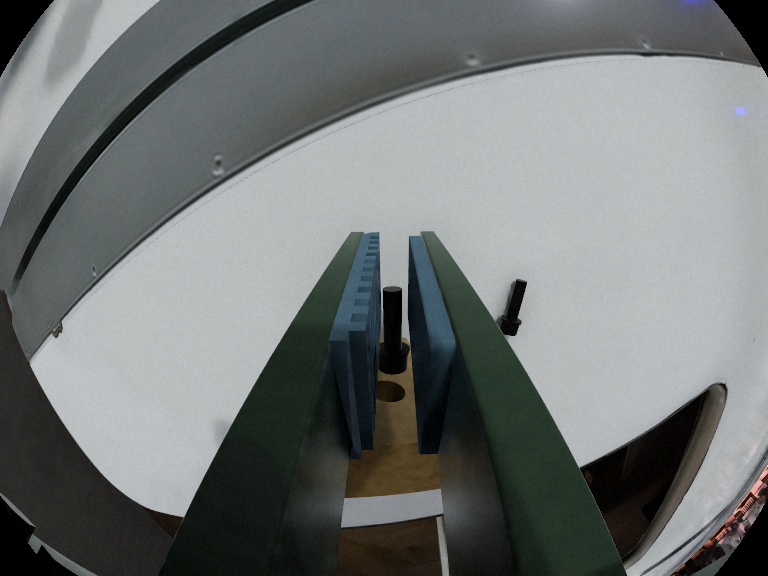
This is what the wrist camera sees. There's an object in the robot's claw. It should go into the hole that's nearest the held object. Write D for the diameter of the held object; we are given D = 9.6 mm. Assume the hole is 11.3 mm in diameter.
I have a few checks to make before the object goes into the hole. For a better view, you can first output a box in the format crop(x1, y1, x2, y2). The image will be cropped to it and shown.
crop(260, 260, 450, 450)
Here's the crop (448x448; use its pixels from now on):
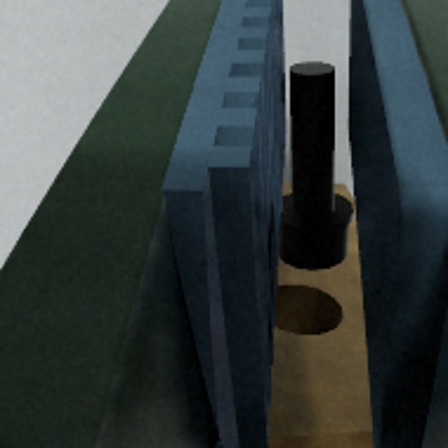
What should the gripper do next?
Swing the object's tail end 9° right, pivoting on its leading end. Move the object 3 mm farther from the camera. Then slide it straight in.
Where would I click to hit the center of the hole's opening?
(301, 308)
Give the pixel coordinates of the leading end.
(313, 251)
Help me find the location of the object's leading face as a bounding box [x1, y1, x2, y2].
[278, 234, 347, 270]
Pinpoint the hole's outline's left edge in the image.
(258, 300)
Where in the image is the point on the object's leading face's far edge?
(316, 234)
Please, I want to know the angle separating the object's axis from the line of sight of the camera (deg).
59
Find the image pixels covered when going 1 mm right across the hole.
7.7
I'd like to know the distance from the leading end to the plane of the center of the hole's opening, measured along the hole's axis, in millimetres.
10
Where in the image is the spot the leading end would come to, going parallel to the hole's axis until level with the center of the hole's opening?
(300, 320)
